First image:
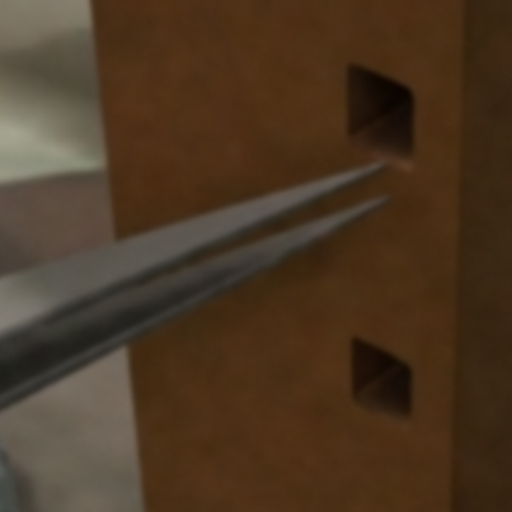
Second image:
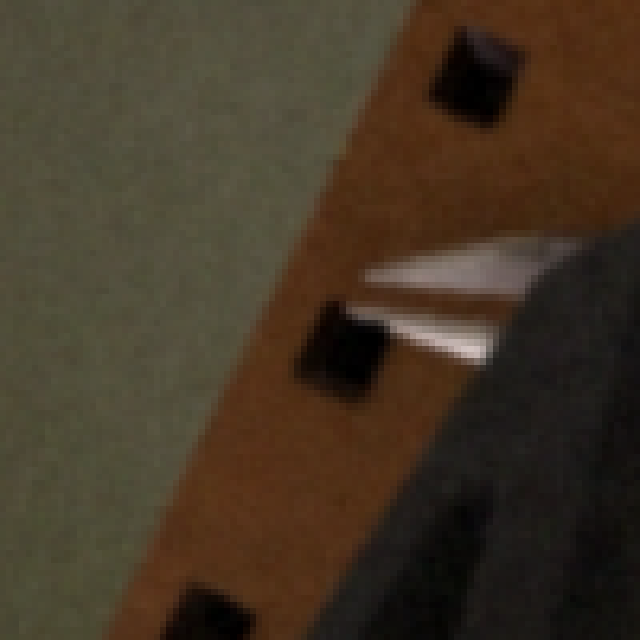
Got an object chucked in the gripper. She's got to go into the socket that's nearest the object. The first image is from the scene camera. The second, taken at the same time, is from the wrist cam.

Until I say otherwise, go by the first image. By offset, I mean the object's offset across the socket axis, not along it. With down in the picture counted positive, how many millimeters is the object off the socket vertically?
4.1 mm
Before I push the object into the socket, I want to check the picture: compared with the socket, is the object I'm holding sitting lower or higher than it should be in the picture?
lower
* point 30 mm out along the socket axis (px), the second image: [293, 359]
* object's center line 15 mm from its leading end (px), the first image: [197, 260]
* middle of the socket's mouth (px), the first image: [380, 117]
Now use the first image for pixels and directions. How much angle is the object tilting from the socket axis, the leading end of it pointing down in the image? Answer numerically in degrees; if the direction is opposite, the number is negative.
10
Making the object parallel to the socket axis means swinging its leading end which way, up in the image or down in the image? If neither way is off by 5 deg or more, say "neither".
up
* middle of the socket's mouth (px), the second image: [342, 352]
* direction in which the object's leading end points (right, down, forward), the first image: [0.87, -0.38, 0.32]
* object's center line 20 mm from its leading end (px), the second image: [438, 302]
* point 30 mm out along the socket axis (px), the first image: [61, 316]
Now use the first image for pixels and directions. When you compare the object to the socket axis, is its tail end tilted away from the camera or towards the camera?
away
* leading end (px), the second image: [355, 293]
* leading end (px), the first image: [386, 181]
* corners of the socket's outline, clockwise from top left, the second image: [328, 295], [397, 328], [357, 410], [288, 376]
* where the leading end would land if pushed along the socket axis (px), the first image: [392, 178]
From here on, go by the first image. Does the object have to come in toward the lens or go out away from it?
in
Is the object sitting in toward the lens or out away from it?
out
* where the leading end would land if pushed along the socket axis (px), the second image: [356, 293]
